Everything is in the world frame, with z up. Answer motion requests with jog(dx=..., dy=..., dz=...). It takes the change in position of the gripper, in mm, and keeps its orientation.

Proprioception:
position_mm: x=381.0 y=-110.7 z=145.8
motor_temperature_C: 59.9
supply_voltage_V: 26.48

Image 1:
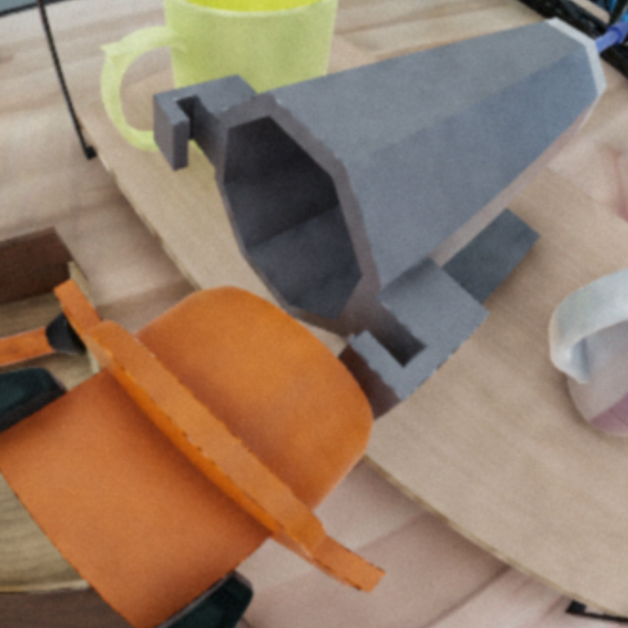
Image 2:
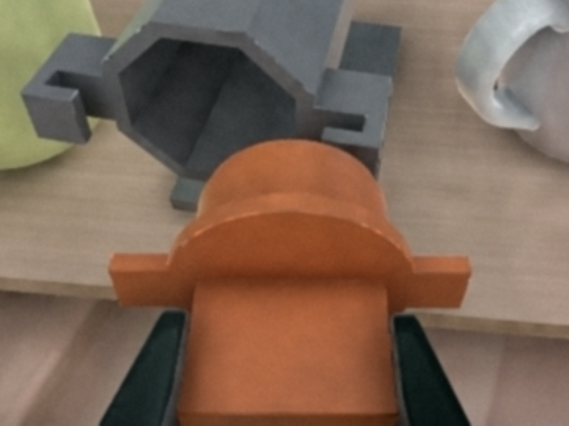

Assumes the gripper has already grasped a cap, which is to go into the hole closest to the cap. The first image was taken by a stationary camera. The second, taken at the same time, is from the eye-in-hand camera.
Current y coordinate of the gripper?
-110.7
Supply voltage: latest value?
26.48 V
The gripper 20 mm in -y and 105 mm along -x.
jog(dx=-105.0, dy=-20.0, dz=0.0)
